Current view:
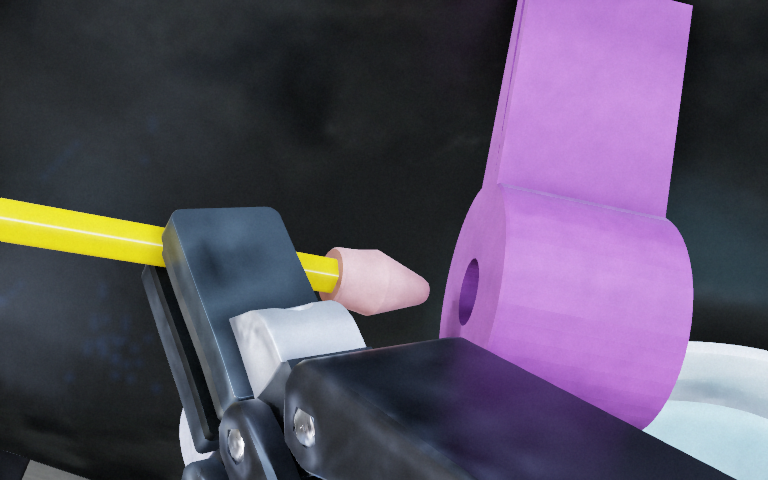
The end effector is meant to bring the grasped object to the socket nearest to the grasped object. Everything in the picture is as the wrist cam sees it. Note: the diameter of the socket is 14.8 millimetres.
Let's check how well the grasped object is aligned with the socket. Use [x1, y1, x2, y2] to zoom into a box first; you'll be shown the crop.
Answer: [280, 190, 530, 440]
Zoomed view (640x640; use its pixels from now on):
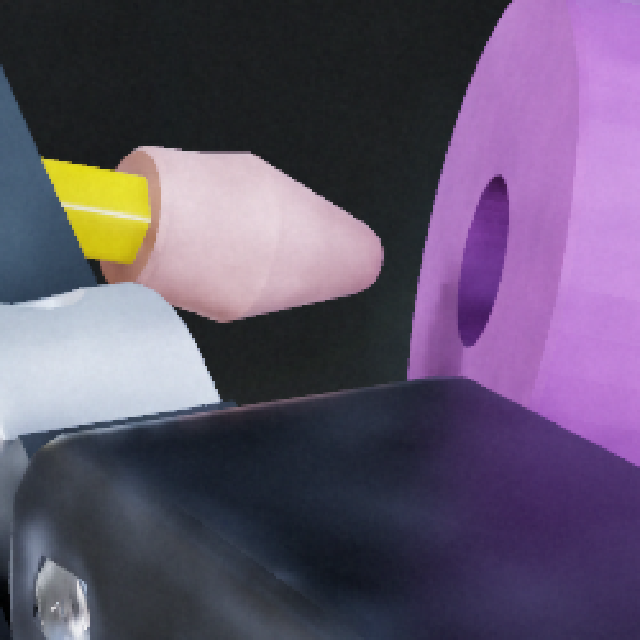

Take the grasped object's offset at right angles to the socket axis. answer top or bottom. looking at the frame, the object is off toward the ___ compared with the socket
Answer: bottom

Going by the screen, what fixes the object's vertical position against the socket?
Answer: Bring it higher

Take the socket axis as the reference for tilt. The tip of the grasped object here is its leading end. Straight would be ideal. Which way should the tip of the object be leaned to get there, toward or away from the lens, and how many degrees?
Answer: Toward the lens, 22°

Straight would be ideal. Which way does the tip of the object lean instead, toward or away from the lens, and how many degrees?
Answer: Away from the lens, 22°

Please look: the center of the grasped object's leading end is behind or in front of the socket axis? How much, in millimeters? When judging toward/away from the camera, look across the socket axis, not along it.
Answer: In front, 1 mm

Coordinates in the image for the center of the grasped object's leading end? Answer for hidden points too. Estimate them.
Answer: (366, 259)

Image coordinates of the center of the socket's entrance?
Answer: (482, 260)

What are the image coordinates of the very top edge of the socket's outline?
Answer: (498, 174)

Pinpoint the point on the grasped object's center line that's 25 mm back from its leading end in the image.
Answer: (96, 213)

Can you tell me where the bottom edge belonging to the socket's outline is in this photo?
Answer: (466, 347)

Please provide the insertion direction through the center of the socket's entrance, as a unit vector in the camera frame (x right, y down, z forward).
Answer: [0.97, 0.19, 0.11]

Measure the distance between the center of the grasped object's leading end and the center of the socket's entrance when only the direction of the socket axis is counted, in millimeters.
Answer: 10 mm

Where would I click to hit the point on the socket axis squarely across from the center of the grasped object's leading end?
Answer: (369, 238)

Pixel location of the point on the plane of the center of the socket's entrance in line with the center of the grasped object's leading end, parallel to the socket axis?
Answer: (480, 281)

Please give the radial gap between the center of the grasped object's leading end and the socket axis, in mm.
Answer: 2 mm
